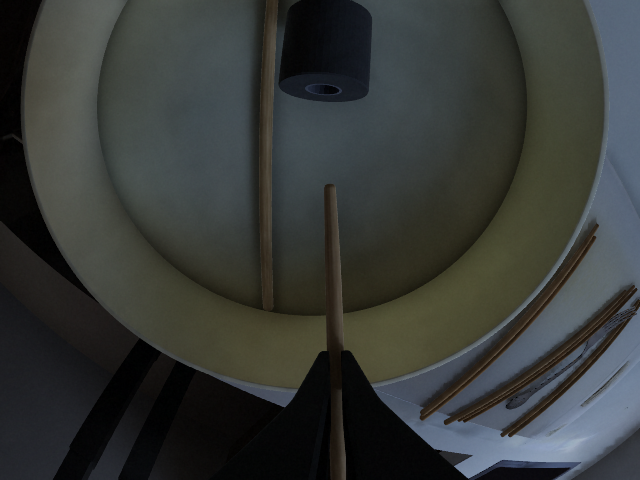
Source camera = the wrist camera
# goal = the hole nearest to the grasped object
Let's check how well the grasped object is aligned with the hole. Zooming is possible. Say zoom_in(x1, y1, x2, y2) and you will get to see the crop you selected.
zoom_in(190, 40, 430, 280)
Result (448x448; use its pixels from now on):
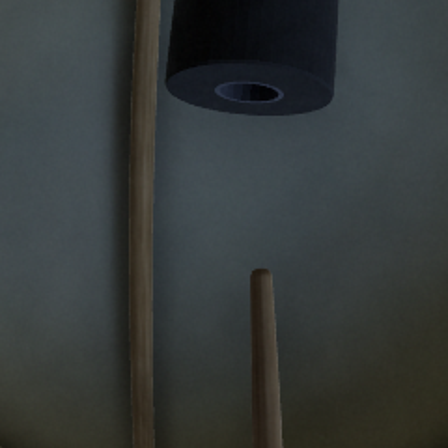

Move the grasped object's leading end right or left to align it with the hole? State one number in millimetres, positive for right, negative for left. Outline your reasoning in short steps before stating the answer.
Leading end at (260, 268), hole at (249, 92)
Gap along the axis ≈ 31.3 mm
Pushed straight in, it lands at (274, 90)
Its miss has a component of 25.2 px right
Scale that way ≈ 5.77 px/mm
Offset = 25.2 / 5.77 = 4.4 mm
=> -4.4

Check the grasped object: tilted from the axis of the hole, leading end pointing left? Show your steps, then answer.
Leading end at (260, 268)
30 mm back along its center line: (267, 443)
If it were straight, that would be at (246, 440)
The difference has a component of 20.4 px right
At about 5.72 px/mm, that's 20.4 / 5.72 = 3.6 mm
Its tail end leans asin(3.6 / 30) = 7° that way, so its leading end points left
=> Yes

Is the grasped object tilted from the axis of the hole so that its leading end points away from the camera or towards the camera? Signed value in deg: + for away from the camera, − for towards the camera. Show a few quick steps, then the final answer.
If it were straight, the grasped object would be seen about 89° from end-on
It's seen about 86° from end-on
Its tail end leans 89 - 86 = 3° towards the camera, so its leading end points away from the camera
=> 3

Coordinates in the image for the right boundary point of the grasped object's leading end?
(271, 267)

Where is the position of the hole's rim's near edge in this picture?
(249, 83)

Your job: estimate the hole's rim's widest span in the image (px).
59 px

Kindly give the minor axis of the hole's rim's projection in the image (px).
18 px

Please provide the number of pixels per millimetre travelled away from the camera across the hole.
1.7

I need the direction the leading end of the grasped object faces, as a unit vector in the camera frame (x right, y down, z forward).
[-0.04, -0.99, -0.12]

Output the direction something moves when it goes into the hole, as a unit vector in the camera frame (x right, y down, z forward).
[0.08, -0.98, -0.17]
